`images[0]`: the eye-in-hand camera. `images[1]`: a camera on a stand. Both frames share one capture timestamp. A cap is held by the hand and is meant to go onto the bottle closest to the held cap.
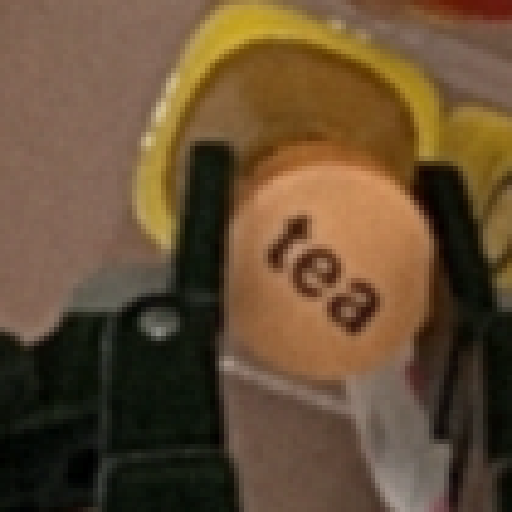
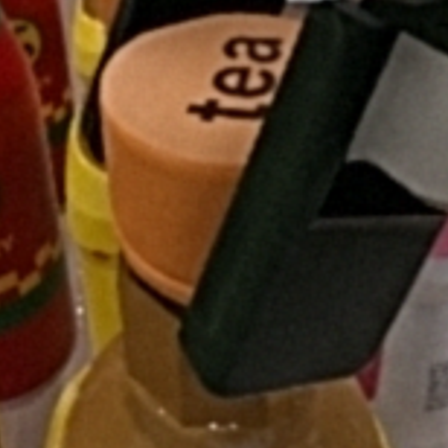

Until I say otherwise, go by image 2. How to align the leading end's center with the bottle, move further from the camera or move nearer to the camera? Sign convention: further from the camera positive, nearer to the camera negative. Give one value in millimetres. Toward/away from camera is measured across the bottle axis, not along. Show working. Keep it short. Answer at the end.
Image 2: leading end at [236, 214], bottle at [215, 248]
Image 1: leading end at [319, 239], bottle at [308, 210]
Let g be the gap along the axis, d the offset away from image 2's camera, and s the offset to the right in image 2
s ≈ 2.7 mm
In image 2 it looks 4.2 mm out along the axis: 0.69 g + 0.72 d - 0.02 s = 4.2
In image 1 it looks 0.1 mm across the axis (right is positive): 0.63 d - 0.77 s = 0.1
Solving: g = 2.6 mm, d = 3.5 mm
=> -3.5
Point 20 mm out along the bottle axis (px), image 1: [318, 239]
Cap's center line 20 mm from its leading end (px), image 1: [328, 271]
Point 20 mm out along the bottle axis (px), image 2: [212, 114]
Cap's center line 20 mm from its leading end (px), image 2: [235, 80]
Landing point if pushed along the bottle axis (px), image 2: [236, 228]
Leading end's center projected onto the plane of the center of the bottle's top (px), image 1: [317, 235]
